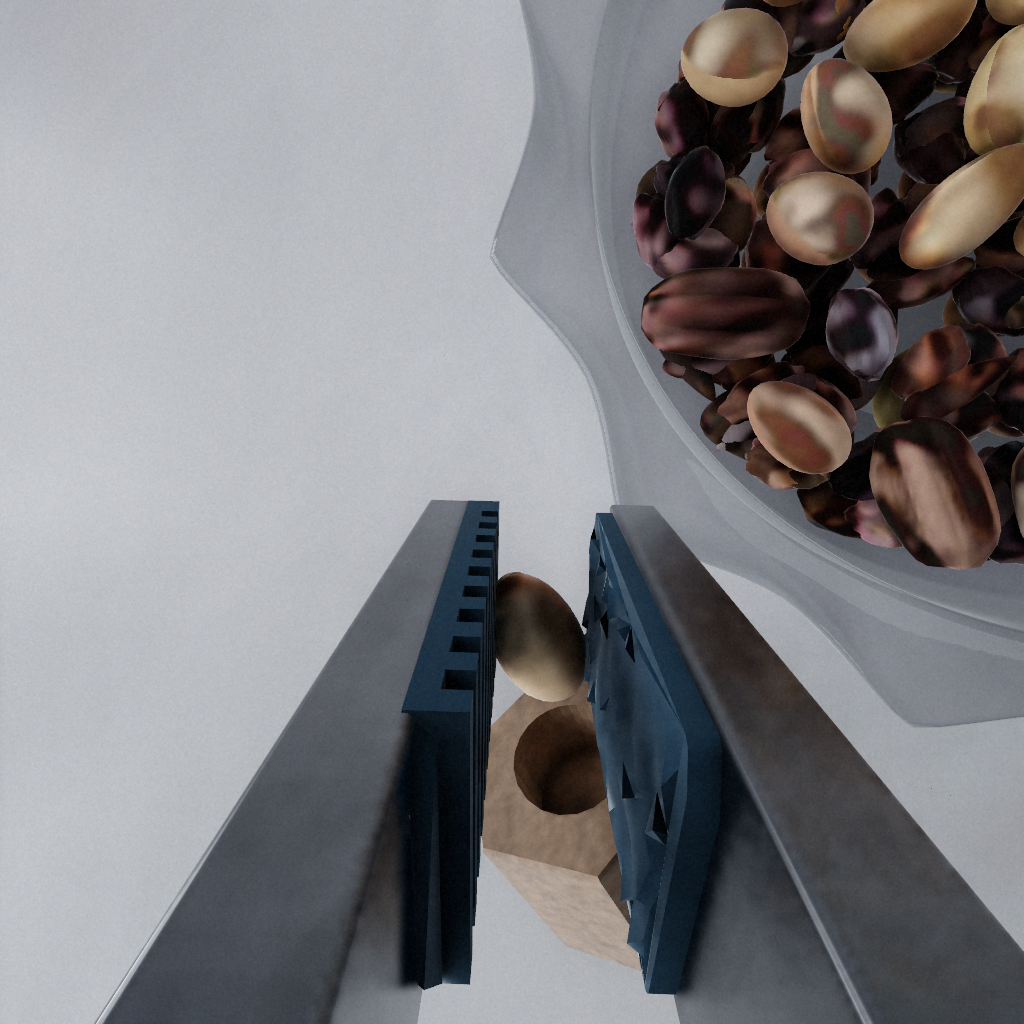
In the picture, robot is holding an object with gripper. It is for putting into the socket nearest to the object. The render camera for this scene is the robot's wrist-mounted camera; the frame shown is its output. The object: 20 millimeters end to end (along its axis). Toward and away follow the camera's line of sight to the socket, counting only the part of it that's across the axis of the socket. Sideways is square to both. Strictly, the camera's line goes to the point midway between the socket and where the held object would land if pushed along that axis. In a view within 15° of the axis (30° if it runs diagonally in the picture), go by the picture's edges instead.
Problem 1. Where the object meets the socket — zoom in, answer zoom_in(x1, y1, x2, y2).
zoom_in(360, 590, 750, 980)
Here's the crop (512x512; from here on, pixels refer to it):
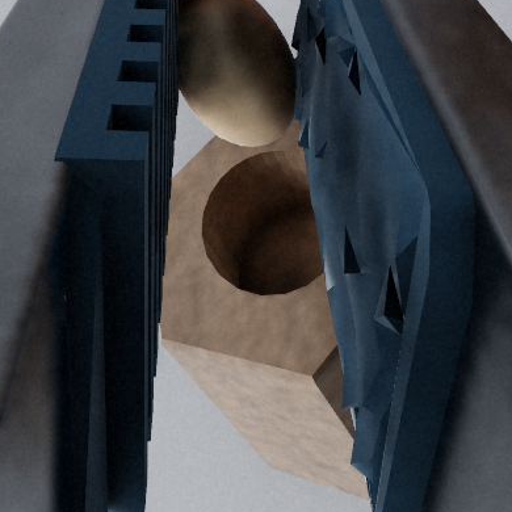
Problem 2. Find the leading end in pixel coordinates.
(263, 132)
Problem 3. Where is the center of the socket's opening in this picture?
(270, 217)
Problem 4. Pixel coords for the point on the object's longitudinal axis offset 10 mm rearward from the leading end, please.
(231, 62)
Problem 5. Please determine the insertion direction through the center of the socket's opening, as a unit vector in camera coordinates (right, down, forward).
[0.38, 0.78, 0.50]
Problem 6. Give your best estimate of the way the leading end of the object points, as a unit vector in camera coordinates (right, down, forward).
[0.37, 0.85, 0.37]
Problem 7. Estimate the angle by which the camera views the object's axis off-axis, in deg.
49
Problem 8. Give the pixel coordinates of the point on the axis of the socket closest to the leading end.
(239, 164)
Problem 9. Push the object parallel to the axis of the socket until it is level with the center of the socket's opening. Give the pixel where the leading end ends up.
(293, 186)
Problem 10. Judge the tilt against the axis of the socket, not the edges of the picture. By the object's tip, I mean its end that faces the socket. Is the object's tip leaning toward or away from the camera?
It's leaning toward the camera.
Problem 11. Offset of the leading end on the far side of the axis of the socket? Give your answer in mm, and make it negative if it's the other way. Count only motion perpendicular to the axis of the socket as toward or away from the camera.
2
